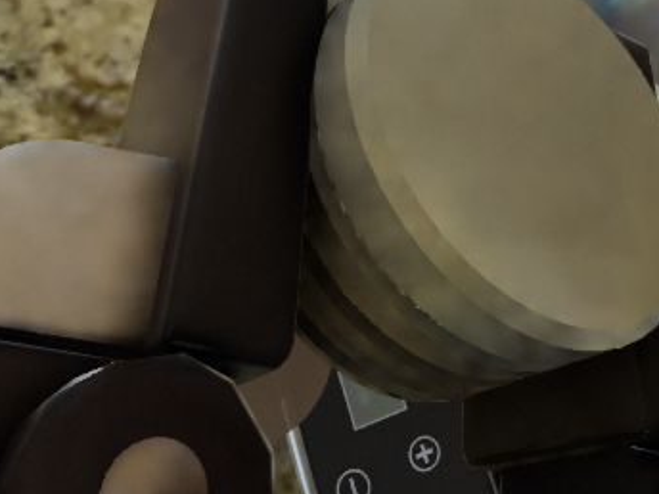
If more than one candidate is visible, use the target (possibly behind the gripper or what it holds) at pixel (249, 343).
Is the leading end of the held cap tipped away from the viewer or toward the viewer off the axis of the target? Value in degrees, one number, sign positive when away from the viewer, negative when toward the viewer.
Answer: -7
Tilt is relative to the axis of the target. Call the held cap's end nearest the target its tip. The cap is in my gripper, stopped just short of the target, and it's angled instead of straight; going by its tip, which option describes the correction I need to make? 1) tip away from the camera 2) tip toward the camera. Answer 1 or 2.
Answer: 1
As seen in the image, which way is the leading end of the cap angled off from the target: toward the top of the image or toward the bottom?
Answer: bottom
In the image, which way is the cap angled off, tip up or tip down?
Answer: Tip down
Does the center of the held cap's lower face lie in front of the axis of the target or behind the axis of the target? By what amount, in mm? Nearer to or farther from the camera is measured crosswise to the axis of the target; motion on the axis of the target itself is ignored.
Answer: 4.1 mm in front
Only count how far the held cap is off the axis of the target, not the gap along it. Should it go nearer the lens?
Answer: No
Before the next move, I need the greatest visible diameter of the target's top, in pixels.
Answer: 201
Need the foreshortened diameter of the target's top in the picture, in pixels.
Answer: 177
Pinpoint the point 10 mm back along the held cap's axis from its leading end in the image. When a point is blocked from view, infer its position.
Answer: [480, 154]
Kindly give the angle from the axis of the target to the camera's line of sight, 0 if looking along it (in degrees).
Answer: 22
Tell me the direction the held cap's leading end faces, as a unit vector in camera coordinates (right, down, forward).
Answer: [-0.56, 0.49, 0.67]
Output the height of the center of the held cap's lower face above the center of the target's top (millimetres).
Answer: 50.3
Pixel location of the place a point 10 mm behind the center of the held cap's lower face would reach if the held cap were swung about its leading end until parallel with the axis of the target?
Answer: [475, 173]
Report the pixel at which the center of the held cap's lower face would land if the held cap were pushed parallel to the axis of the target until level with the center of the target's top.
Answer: [205, 285]
